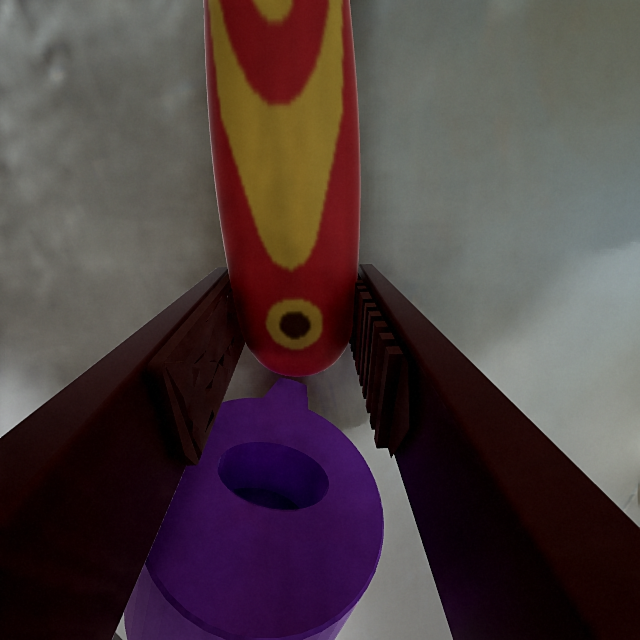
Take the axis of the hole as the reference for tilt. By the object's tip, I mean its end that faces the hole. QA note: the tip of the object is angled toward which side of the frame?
Right
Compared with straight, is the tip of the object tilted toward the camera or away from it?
The tip is tilted 5° away from the camera.
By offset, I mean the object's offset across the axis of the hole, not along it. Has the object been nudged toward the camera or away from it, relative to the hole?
Away from it
